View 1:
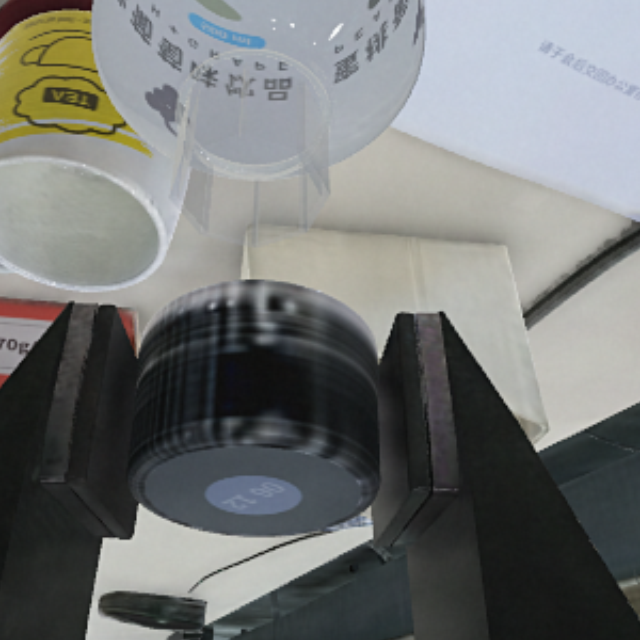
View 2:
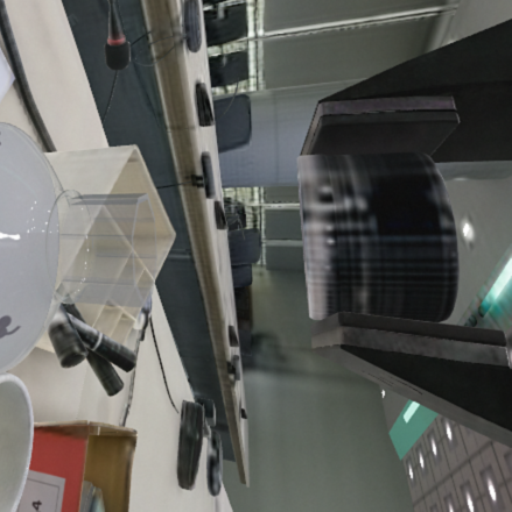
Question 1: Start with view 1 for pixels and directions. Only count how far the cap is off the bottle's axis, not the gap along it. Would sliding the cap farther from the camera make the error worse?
No

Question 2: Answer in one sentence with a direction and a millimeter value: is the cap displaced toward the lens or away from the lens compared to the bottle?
It is displaced 3 mm toward the lens.

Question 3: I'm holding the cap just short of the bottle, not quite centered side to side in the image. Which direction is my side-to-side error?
Rightward.

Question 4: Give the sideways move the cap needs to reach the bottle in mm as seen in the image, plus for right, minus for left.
-3 mm

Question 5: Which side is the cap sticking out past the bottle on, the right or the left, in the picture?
right

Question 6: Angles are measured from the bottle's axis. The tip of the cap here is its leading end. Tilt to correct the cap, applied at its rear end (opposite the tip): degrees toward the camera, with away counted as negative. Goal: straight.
-5°

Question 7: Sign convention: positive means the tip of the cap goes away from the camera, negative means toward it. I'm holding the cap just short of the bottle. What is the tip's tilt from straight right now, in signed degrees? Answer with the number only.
5
